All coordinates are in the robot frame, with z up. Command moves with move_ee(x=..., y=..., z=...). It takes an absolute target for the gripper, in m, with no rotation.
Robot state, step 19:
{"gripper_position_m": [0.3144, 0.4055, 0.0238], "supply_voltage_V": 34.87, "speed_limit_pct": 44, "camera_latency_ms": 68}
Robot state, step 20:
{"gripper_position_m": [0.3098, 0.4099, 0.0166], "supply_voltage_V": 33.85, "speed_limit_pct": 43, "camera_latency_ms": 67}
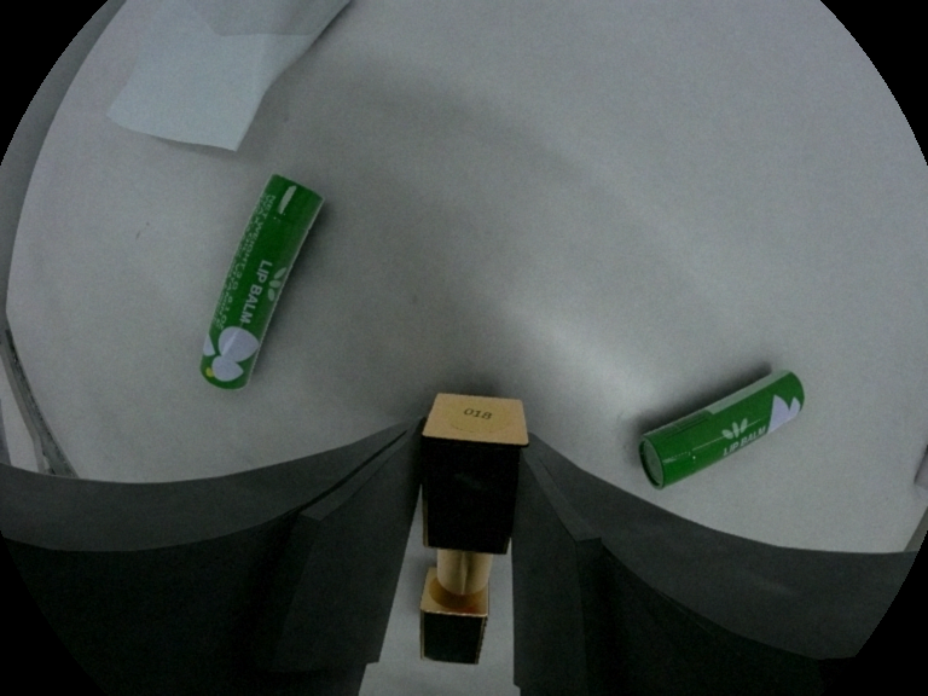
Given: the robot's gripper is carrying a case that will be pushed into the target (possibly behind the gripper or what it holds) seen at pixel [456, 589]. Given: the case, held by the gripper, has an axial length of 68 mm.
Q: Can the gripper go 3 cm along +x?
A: move_ee(x=0.3398, y=0.4099, z=0.0166)
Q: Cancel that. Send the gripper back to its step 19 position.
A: move_ee(x=0.3144, y=0.4055, z=0.0238)
